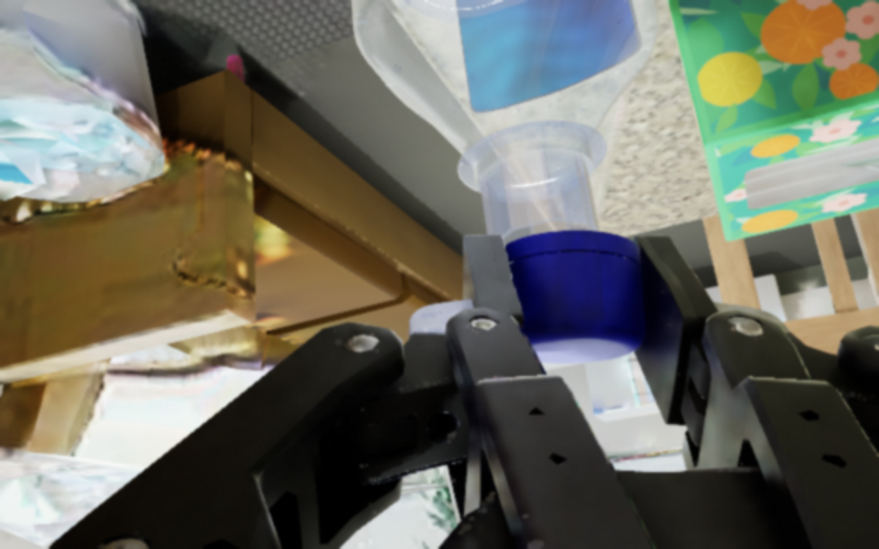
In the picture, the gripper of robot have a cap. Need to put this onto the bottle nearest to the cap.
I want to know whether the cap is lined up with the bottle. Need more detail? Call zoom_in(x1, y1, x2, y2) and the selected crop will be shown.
zoom_in(410, 140, 650, 380)
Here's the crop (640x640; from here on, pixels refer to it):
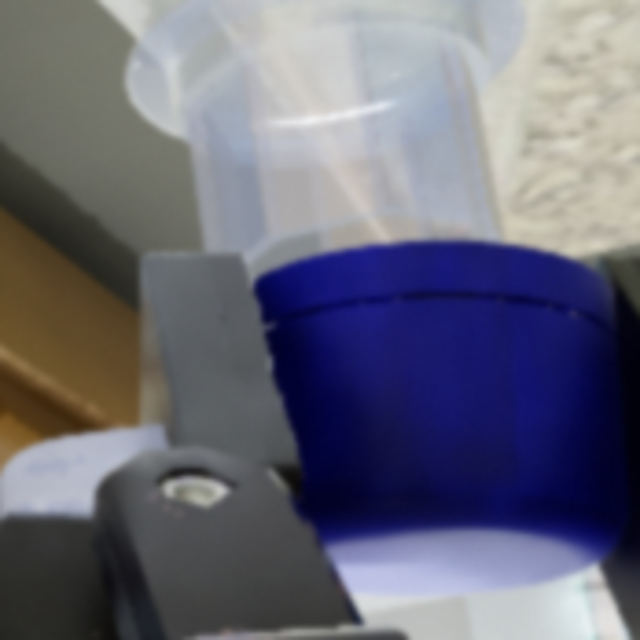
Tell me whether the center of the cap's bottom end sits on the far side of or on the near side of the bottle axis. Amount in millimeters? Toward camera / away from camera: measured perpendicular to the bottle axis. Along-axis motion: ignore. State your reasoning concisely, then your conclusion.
Leading end at (418, 305), bottle at (359, 269)
Gap along the axis ≈ 4.6 mm
Pushed straight on, it lands at (409, 251)
Its miss has a component of 10.2 px to the near side
Scale that way ≈ 4.64 px/mm
Offset = 10.2 / 4.64 = 2.2 mm
Answer: 2.2 mm to the near side
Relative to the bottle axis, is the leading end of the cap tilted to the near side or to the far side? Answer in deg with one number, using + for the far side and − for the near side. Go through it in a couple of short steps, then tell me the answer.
If it were straight, the cap would be seen about 70° from end-on
It's seen about 71° from end-on
Its back end leans 71 - 70 = 1° to the far side, so its leading end points to the near side
Answer: -1
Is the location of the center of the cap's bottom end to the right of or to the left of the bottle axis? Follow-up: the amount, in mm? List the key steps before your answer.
Leading end at (418, 305), bottle at (359, 269)
Gap along the axis ≈ 4.6 mm
Pushed straight on, it lands at (409, 251)
Its miss has a component of 51.8 px right
Scale that way ≈ 12.91 px/mm
Offset = 51.8 / 12.91 = 4.0 mm
Answer: 4.0 mm right
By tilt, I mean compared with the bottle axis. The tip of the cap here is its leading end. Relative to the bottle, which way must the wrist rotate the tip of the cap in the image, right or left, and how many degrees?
Left, 7 degrees
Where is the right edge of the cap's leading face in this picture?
(613, 294)
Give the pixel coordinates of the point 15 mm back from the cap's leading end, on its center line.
(427, 494)
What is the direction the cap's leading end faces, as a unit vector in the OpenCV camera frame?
[0.01, -0.95, 0.30]
